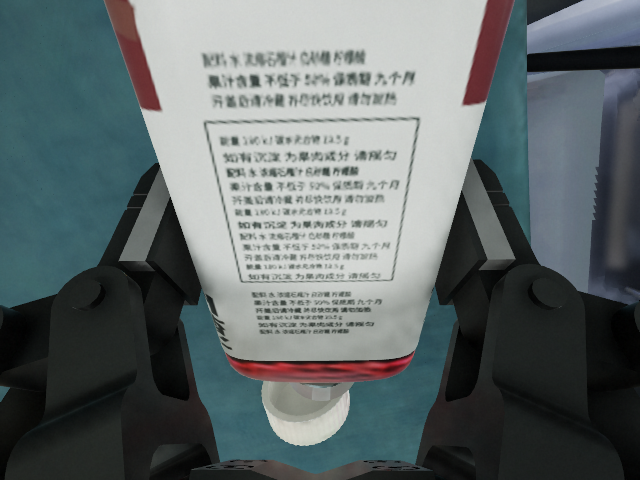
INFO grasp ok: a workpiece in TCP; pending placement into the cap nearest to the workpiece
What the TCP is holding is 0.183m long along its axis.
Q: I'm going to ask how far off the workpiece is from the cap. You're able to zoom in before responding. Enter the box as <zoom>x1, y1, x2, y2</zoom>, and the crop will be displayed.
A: <zoom>170, 120, 530, 480</zoom>
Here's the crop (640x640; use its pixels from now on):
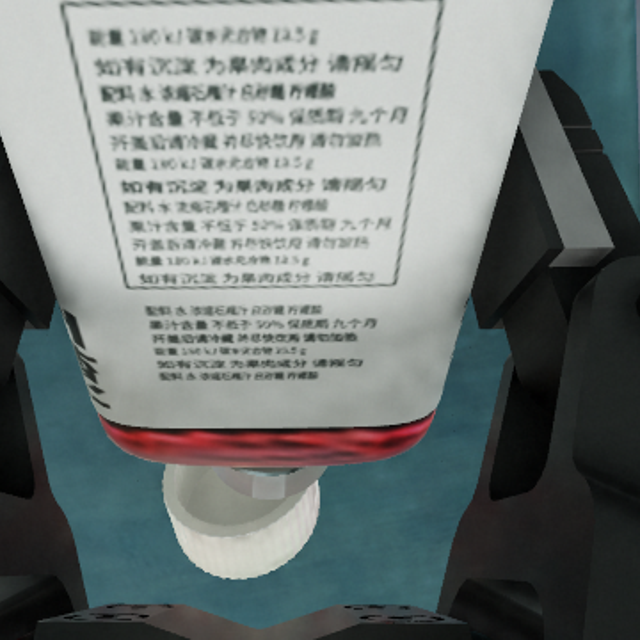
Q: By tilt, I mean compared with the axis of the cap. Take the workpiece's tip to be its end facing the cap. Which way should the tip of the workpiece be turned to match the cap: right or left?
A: Right
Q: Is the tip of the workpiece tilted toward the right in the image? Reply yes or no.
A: no
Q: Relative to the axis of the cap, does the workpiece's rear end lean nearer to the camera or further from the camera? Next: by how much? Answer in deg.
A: nearer, 14 degrees
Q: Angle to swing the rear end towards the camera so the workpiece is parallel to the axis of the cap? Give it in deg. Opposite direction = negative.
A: -14
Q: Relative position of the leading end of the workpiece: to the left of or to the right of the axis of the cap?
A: right
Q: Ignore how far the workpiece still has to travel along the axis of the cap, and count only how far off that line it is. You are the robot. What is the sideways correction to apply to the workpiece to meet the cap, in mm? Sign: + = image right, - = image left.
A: -10 mm
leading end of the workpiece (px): [269, 433]
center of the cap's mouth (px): [238, 464]
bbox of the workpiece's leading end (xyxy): [204, 379, 334, 499]
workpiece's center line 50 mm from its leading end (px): [265, 288]
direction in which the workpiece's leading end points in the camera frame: [0.02, 0.82, 0.57]
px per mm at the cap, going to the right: 3.9
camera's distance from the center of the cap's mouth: 15.2 cm
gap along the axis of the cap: 9 mm
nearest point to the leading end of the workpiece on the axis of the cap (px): [231, 437]
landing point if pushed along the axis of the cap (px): [274, 460]
